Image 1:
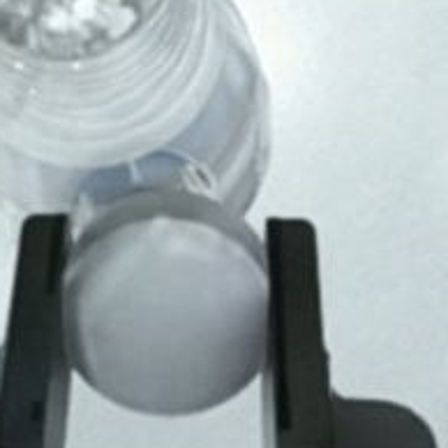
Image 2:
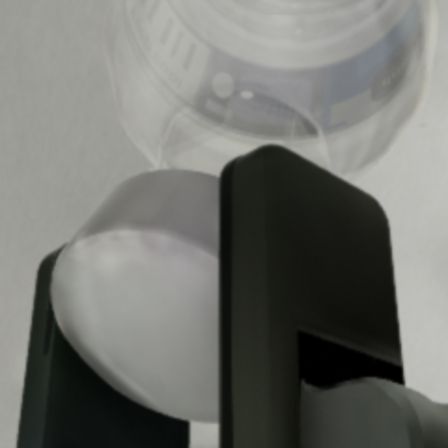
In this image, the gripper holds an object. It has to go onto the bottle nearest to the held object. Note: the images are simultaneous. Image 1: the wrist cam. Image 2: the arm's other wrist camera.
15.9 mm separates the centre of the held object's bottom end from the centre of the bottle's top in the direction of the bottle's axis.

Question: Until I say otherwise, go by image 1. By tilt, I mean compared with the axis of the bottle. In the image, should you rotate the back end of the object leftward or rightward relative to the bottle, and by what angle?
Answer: Rightward, 9°

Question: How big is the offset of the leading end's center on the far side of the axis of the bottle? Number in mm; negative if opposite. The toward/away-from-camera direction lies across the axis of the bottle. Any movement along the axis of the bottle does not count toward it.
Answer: -2.5

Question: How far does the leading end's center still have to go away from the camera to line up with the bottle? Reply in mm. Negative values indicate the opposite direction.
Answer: 2.5

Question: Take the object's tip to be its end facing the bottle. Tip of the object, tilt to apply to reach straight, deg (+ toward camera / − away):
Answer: 9°
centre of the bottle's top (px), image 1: (152, 246)
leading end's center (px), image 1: (168, 285)
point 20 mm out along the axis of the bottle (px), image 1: (173, 315)
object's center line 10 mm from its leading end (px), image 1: (166, 316)
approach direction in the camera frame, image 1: [-0.10, -0.47, 0.88]
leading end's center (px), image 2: (205, 265)
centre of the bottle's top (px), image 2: (235, 200)
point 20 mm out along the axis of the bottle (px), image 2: (214, 301)
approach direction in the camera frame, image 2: [0.10, -0.53, 0.84]
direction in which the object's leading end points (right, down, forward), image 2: [0.32, -0.53, 0.79]
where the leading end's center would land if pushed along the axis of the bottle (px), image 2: (223, 188)
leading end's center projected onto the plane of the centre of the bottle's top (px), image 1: (152, 232)
